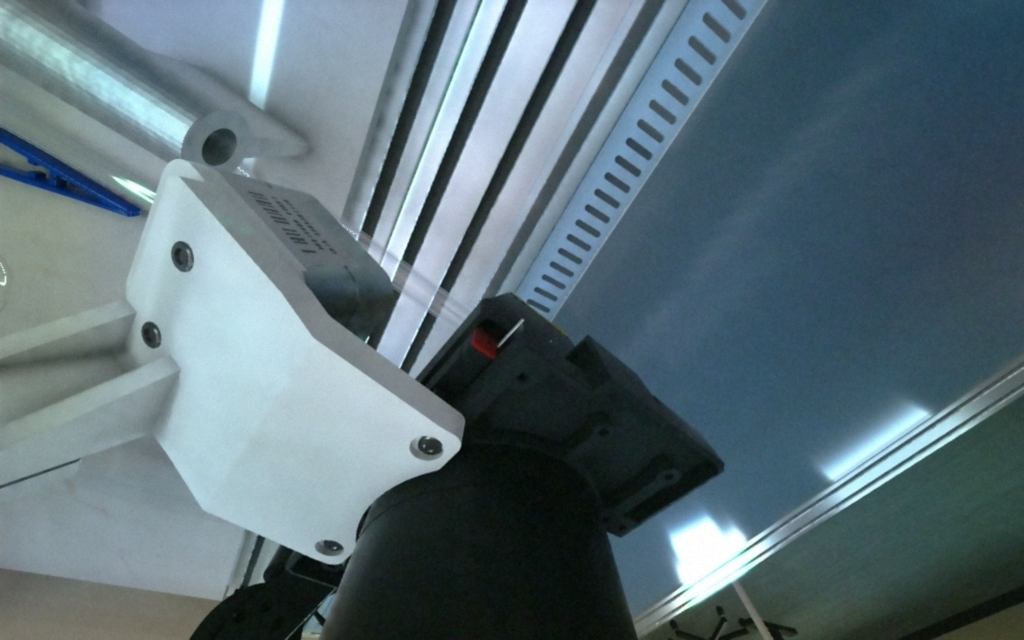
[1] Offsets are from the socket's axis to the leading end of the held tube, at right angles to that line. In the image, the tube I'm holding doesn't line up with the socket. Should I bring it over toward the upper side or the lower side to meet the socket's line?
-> upper

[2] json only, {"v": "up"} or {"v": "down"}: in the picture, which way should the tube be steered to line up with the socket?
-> {"v": "up"}

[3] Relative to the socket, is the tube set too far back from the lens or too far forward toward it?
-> Too far back from the lens, 2.1 mm.

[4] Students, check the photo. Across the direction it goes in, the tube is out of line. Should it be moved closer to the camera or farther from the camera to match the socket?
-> Closer

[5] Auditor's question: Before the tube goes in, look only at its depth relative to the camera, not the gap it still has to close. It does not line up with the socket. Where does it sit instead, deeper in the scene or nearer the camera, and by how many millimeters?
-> Deeper in the scene, 2.1 mm

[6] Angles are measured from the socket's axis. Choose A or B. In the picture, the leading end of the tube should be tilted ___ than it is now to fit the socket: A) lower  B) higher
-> A

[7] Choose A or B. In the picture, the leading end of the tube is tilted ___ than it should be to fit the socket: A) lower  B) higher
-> B

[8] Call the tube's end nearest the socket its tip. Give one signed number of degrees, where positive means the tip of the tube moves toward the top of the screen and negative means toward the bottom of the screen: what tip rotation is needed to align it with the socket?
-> -3
